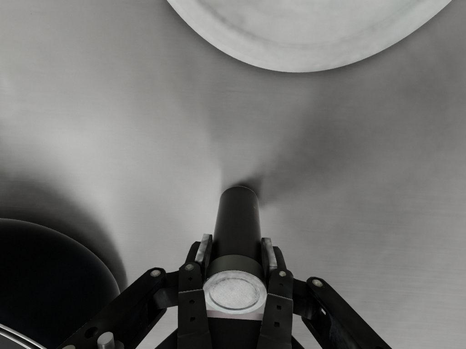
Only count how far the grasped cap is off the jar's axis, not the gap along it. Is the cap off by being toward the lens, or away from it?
Toward the lens, 3.5 mm.
